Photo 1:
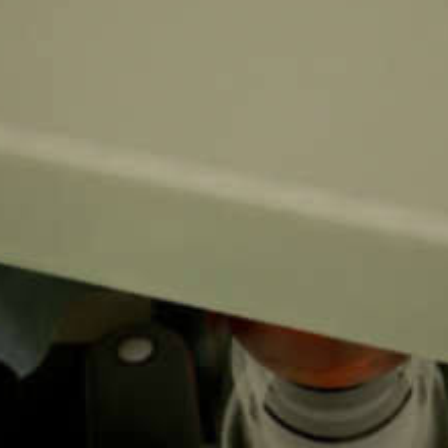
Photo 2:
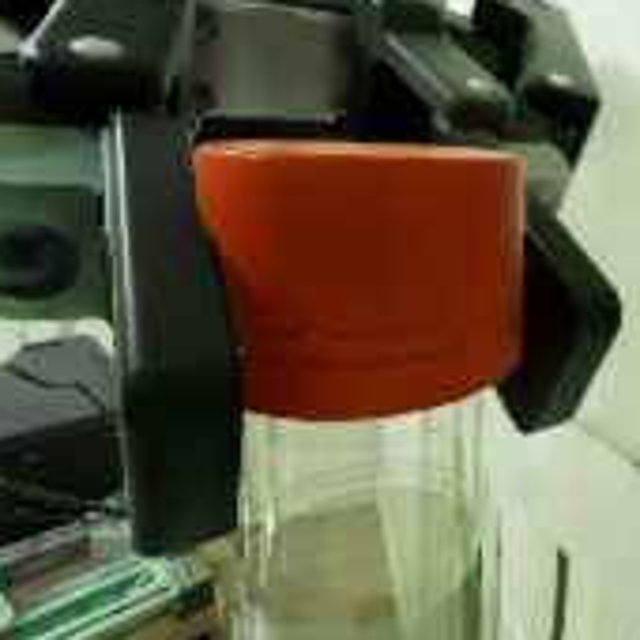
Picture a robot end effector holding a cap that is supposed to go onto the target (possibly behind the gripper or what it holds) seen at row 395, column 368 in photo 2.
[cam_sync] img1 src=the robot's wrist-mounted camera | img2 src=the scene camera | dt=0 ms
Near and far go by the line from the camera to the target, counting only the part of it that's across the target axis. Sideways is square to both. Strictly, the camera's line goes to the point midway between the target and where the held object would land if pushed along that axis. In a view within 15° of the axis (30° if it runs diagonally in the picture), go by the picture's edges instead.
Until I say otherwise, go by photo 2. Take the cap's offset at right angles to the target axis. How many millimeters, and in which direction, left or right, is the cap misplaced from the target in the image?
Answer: 1 mm, right
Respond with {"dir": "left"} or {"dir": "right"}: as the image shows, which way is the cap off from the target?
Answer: {"dir": "right"}
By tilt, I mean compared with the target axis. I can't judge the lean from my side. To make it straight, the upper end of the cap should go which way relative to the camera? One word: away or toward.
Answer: away
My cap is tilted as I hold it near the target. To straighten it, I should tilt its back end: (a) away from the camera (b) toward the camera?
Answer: a
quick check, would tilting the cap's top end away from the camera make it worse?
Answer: no
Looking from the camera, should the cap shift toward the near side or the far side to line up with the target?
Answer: Far side
